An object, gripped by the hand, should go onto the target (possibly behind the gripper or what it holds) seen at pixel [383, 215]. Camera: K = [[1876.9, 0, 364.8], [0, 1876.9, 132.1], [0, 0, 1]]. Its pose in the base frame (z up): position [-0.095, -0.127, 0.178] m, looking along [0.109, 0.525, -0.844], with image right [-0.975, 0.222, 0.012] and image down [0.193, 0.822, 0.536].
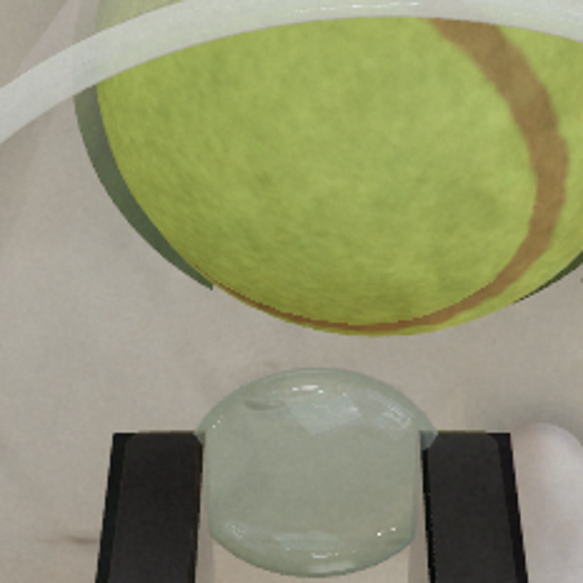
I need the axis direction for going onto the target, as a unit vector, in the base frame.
[0.00, 0.00, -1.00]
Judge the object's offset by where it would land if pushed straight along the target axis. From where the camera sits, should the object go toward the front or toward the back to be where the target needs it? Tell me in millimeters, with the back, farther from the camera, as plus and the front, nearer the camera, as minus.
+5.4 mm
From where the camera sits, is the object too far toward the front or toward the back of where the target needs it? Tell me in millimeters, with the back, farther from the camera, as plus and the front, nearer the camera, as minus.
-5.4 mm
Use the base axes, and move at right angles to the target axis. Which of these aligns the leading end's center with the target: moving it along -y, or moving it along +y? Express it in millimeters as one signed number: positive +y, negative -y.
+6.6
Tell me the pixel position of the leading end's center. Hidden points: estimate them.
(315, 448)
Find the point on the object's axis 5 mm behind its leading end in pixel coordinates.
(315, 492)
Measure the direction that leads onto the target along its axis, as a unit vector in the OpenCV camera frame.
[-0.01, -0.54, 0.84]
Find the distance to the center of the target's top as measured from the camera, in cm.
18.9 cm
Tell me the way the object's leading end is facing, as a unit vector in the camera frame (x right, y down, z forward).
[-0.02, -0.56, 0.83]
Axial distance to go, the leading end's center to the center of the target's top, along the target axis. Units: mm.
40.4 mm
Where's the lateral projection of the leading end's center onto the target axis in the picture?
(393, 496)
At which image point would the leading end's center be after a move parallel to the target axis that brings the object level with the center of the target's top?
(319, 171)
